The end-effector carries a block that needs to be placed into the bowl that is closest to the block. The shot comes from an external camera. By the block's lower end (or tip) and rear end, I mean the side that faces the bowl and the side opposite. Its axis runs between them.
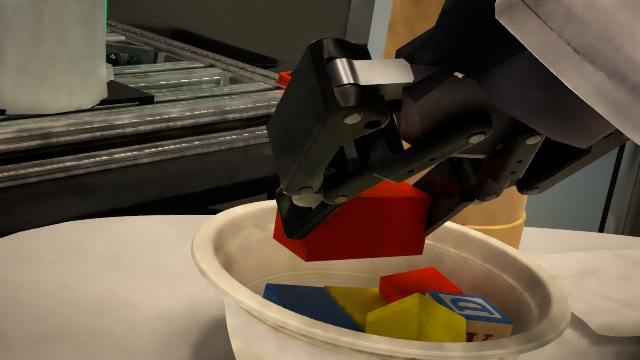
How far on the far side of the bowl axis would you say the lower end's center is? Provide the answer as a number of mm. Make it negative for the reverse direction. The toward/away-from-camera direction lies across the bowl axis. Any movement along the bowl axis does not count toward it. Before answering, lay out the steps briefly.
Lower end at [348, 247], bowl at [382, 262]
Gap along the axis ≈ 1.0 mm
Pushed straight in, it lands at [347, 249]
Its miss has a component of 6.9 px farther from the camera
Scale that way ≈ 0.84 px/mm
Offset = 6.9 / 0.84 = 8.2 mm
=> 8.2

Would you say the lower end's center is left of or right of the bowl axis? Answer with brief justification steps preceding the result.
Lower end at [348, 247], bowl at [382, 262]
Gap along the axis ≈ 1.0 mm
Pushed straight in, it lands at [347, 249]
Its miss has a component of 36.0 px left
Scale that way ≈ 2.4 px/mm
Offset = 36.0 / 2.4 = 15.0 mm
=> Left

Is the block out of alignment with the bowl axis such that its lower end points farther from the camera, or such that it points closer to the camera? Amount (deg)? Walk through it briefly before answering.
Lower end at [348, 247]
20 mm back along its center line: [356, 202]
If it were straight, that would be at [356, 202]
The difference has a component of 0.5 px farther from the camera
At about 0.73 px/mm, that's 0.5 / 0.73 = 0.7 mm
Its rear end leans asin(0.7 / 20) = 2° that way, so its lower end points closer to the camera
=> Closer, 2°

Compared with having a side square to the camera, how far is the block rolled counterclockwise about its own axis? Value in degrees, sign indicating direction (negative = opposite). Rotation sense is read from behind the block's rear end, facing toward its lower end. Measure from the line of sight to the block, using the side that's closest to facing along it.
36

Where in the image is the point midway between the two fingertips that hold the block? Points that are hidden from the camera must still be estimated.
[346, 219]

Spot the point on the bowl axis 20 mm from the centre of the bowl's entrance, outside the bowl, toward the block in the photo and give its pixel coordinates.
[390, 217]

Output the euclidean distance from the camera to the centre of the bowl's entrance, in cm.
42.0 cm

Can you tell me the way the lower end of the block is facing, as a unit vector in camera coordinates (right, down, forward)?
[-0.15, 0.95, 0.25]

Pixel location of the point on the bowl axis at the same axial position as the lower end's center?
[382, 260]
